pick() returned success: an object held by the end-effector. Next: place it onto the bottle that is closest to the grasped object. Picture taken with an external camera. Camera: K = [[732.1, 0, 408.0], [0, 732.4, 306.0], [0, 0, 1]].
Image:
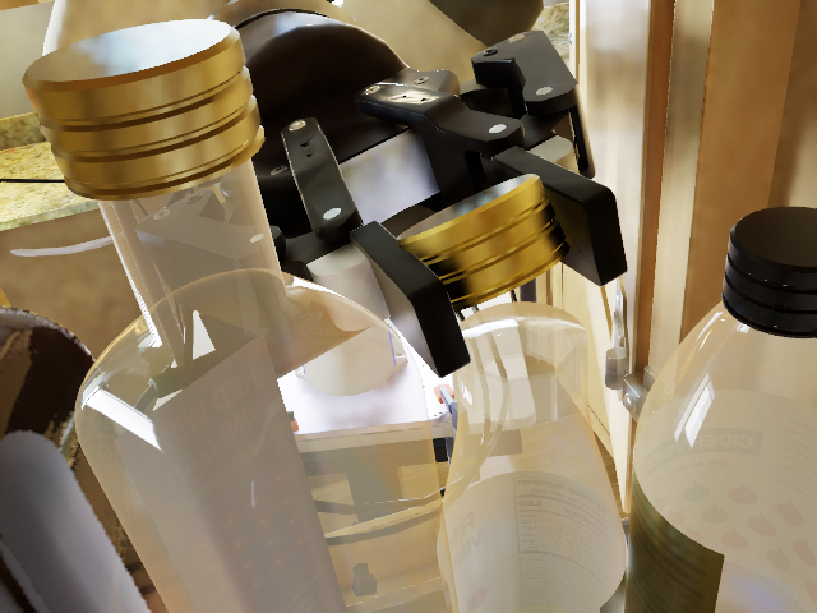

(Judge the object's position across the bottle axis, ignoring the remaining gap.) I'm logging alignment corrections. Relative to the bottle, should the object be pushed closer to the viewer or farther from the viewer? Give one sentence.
It should be pushed farther from the viewer.
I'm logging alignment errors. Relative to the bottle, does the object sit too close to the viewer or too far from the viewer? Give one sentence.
It sits too close to the viewer.
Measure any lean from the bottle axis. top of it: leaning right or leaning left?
left
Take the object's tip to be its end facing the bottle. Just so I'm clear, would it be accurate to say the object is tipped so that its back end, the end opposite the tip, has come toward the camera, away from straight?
No
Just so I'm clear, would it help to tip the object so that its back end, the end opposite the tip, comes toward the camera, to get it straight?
Yes
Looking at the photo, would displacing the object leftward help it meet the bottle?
No
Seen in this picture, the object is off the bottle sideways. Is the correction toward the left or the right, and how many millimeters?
Toward the right, 3.8 mm
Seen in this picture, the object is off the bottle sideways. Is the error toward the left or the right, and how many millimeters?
Toward the left, 3.8 mm
